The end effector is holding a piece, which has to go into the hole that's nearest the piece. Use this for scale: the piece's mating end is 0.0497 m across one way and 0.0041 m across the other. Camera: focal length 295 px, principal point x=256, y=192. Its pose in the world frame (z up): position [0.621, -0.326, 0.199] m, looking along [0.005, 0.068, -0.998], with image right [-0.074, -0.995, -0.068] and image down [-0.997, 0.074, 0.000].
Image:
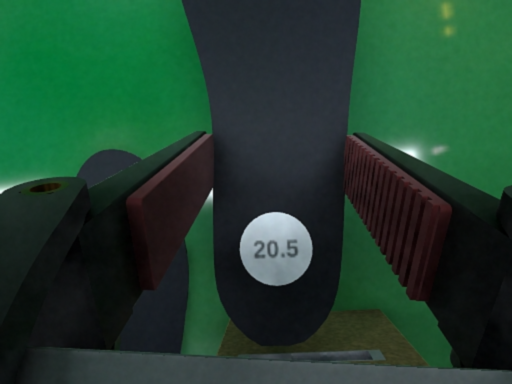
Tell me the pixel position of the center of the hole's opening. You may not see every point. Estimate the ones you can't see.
x=308, y=357
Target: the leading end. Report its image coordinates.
x=280, y=343
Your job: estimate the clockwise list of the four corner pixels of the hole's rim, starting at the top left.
x=249, y=355, x=368, y=350, x=373, y=359, x=247, y=363
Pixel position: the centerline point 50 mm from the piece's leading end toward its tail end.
x=272, y=224
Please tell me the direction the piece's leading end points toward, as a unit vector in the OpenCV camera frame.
[0.07, 1.00, 0.02]
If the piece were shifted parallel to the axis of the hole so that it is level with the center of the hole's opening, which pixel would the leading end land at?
x=282, y=364
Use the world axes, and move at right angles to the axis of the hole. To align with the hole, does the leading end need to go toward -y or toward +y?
-y
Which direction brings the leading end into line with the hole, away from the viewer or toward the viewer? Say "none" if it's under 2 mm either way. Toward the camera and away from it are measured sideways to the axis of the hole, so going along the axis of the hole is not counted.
away
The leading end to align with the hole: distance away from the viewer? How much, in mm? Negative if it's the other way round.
5.3
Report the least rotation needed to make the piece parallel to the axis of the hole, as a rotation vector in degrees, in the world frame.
[0, 1, 0]
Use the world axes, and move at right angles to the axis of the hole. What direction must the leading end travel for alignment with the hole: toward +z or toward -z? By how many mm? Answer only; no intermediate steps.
-z, 5.0 mm
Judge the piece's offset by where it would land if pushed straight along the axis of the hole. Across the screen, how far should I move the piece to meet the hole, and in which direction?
11.4 mm to the right
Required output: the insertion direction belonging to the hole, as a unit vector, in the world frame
[-1.00, 0.00, 0.00]
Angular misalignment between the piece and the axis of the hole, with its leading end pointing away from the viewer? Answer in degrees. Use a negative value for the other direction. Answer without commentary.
1
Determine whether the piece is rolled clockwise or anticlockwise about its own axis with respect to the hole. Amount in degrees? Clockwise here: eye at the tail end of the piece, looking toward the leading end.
anticlockwise, 1°
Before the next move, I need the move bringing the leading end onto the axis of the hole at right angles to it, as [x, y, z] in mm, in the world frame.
[0.0, -11.5, -5.0]
